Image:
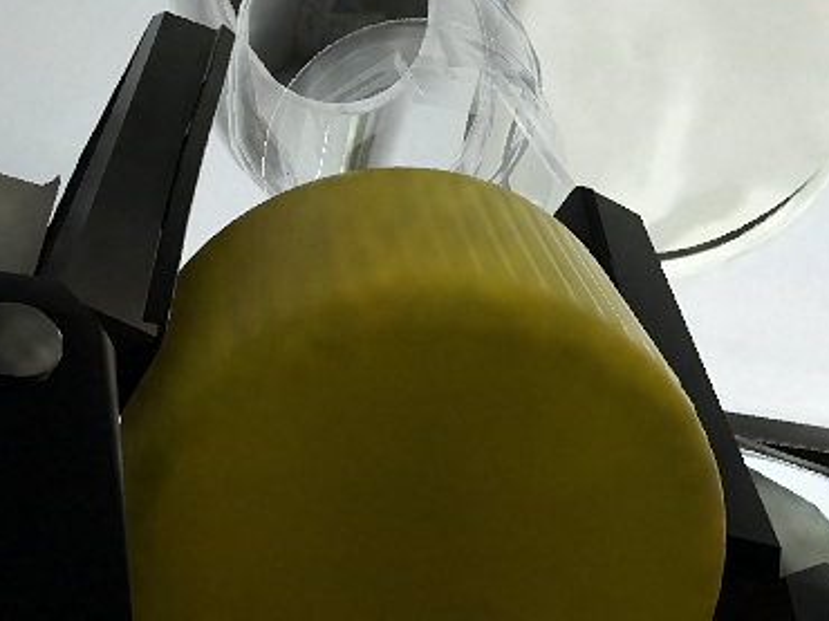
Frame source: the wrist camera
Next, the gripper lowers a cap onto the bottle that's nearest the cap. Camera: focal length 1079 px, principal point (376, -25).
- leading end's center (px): (385, 407)
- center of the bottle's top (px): (441, 232)
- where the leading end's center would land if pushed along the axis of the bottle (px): (342, 219)
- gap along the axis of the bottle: 30.5 mm
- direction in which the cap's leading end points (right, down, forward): [-0.13, -0.20, 0.97]
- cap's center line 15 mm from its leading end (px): (424, 570)
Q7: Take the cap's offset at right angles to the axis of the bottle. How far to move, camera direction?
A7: 4.6 mm away from the camera.
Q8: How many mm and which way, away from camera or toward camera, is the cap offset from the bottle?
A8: 4.6 mm toward the camera.
